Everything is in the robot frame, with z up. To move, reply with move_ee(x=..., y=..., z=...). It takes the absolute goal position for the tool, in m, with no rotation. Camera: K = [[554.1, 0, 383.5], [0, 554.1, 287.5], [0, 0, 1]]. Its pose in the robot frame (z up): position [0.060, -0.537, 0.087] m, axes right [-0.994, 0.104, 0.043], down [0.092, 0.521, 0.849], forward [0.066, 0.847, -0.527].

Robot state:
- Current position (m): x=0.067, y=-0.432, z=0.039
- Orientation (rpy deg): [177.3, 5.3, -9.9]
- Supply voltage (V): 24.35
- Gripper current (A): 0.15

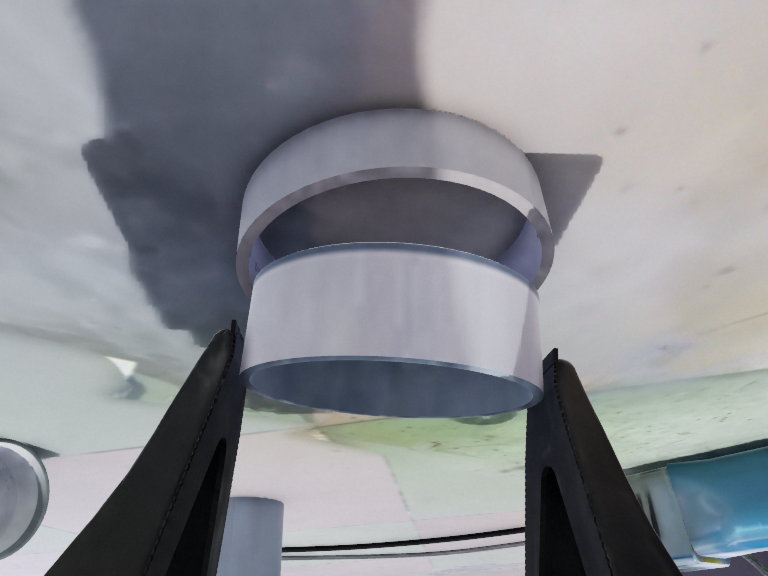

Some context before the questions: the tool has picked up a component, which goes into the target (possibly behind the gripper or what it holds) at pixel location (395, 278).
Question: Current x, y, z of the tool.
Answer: x=0.067, y=-0.432, z=0.039

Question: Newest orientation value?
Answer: [177.3, 5.3, -9.9]

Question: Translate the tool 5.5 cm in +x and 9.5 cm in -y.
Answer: move_ee(x=0.122, y=-0.527, z=0.039)

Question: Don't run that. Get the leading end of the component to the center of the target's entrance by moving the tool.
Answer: move_ee(x=0.067, y=-0.426, z=0.029)
